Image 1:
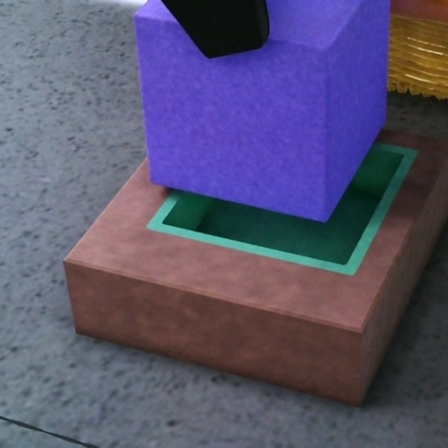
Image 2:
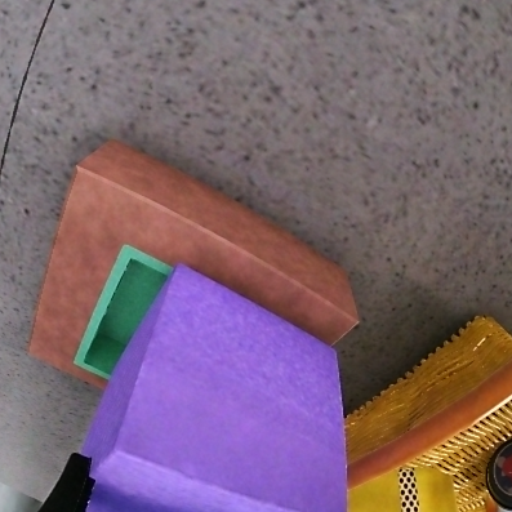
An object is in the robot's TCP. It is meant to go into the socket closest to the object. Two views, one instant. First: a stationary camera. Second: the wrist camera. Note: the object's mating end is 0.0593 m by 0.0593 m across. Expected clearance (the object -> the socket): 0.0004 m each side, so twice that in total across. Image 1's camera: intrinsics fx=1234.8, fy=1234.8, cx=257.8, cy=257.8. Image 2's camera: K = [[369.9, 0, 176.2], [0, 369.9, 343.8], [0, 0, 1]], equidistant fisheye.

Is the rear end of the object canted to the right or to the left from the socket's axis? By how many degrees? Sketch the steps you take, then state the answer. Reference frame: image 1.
Leading end at [271, 152]
50 mm back along its center line: [267, 13]
If it were straight, that would be at [266, 14]
The difference has a component of 1.7 px to the right
At about 3.35 px/mm, that's 1.7 / 3.35 = 0.5 mm
Its rear end leans asin(0.5 / 50) = 1° that way, so its leading end points to the left
=> right, 1 degree

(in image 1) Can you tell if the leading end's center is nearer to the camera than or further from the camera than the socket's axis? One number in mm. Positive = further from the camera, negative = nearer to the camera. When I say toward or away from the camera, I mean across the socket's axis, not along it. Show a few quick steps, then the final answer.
Image 1: leading end at [271, 152], socket at [286, 187]
Image 2: leading end at [216, 359], socket at [176, 353]
Let g be the gap along the axis, d the offset away from image 1's camera, and s the offset to the right in image 1
s ≈ -4.5 mm
In image 1 it looks 11.7 mm out along the axis: 0.81 g + 0.59 d = 11.7
In image 2 it looks 14.2 mm across the axis (right is positive): 0.99 d + 0.13 s = 14.2
Solving: g = 3.6 mm, d = 14.9 mm
=> +14.9

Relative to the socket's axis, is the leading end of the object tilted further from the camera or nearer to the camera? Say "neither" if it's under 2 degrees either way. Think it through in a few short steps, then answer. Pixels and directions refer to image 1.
Leading end at [271, 152]
50 mm back along its center line: [267, 13]
If it were straight, that would be at [266, 14]
The difference has a component of 0.2 px further from the camera
At about 1.63 px/mm, that's 0.2 / 1.63 = 0.1 mm
Its rear end leans asin(0.1 / 50) = 0° that way
=> neither

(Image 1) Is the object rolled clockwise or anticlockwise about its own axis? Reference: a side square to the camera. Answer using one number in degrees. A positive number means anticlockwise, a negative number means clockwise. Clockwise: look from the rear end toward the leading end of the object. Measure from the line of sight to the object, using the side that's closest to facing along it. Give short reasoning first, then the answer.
Across its leading end, its midline runs from [188, 135] to [358, 170]
Square to the camera, that would run from [180, 154] to [362, 149]
So it's rolled about 23° clockwise
=> -23

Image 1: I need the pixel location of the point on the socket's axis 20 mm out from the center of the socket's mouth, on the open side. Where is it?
[285, 135]

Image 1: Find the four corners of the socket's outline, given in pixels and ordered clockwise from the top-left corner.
[236, 121], [405, 154], [345, 265], [160, 224]

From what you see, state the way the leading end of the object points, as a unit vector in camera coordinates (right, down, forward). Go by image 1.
[0.03, 0.77, 0.63]

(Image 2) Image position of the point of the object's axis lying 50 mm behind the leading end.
[192, 494]

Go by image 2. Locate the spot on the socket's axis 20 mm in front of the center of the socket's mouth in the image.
[164, 396]

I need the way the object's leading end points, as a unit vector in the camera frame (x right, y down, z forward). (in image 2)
[0.19, -0.71, 0.68]

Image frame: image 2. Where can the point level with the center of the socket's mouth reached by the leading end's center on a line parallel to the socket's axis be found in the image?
[217, 352]

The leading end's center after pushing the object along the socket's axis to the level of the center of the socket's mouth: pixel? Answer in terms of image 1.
[271, 161]
